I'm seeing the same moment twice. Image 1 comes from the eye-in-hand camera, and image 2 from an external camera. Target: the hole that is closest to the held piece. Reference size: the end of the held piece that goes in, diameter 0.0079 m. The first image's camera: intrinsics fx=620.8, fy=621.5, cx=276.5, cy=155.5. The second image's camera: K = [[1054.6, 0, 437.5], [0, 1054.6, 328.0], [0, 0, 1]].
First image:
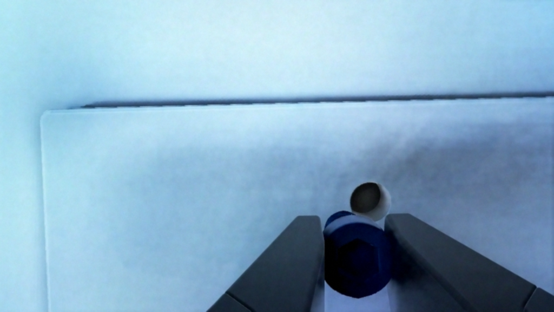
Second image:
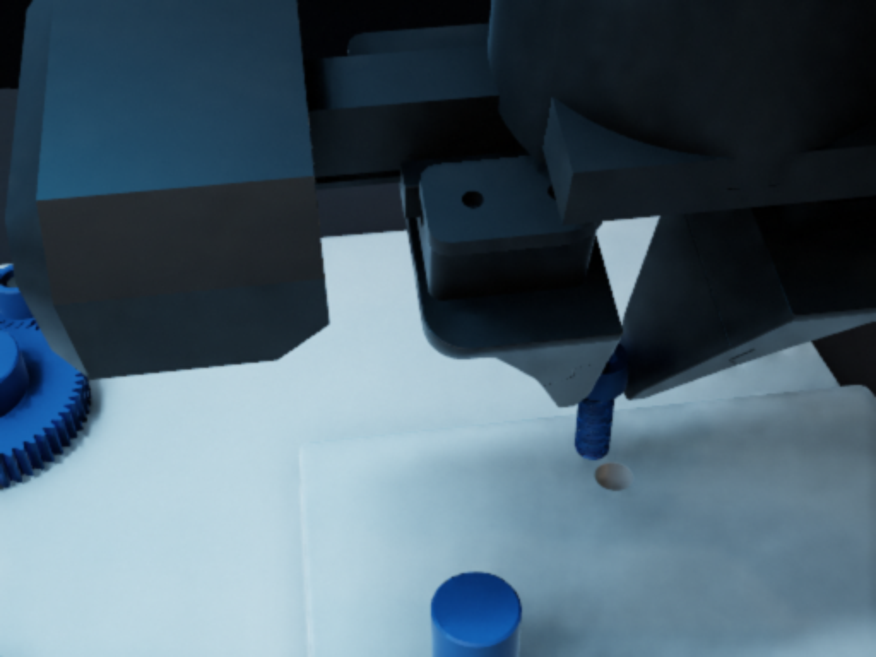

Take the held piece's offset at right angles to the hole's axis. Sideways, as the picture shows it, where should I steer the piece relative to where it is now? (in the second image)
Further right
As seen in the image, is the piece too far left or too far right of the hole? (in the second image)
Too far left
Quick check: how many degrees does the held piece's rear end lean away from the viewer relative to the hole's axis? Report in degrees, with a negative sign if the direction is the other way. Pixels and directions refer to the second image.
-0.7
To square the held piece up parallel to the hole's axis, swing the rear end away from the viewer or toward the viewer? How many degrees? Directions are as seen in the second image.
Away, 0.7°
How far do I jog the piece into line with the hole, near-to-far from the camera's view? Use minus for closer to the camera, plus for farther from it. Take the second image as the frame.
+6.0 mm
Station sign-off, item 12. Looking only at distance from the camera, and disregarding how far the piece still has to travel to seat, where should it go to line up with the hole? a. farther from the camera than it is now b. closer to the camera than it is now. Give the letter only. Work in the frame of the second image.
a
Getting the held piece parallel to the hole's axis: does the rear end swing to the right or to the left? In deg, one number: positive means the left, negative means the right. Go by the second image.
-0.8
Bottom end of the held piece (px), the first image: (343, 229)
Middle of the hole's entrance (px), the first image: (370, 202)
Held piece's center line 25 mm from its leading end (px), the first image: (355, 256)
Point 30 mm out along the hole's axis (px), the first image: (394, 223)
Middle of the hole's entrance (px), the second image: (614, 475)
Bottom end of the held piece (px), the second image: (591, 447)
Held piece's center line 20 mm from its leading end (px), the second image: (597, 382)
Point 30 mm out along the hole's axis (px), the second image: (626, 382)
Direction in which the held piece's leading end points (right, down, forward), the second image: [0.03, 0.77, 0.63]
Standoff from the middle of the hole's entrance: 14.4 mm
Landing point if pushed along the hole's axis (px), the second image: (586, 490)
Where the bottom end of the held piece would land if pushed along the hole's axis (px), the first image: (337, 218)
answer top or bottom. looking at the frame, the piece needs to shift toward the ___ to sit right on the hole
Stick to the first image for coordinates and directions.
top
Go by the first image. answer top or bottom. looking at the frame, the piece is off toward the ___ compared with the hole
bottom
